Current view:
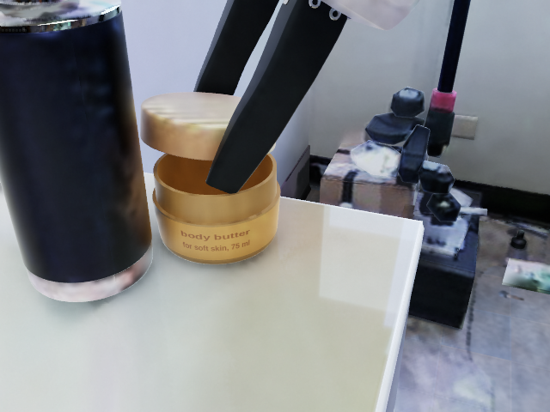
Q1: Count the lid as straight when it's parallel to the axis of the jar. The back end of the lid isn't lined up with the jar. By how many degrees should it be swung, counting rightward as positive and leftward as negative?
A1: -7°

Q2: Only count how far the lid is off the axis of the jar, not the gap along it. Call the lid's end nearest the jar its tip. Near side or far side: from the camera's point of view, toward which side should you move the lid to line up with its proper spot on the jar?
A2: Near side

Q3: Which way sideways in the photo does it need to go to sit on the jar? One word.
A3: right

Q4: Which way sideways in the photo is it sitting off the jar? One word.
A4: left

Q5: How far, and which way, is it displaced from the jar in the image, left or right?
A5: 3 mm left

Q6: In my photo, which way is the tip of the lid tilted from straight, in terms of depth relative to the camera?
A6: Toward the camera

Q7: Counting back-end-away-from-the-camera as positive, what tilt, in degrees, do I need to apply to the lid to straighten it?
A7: -8 degrees

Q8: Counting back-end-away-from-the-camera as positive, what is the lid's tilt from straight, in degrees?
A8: 8 degrees
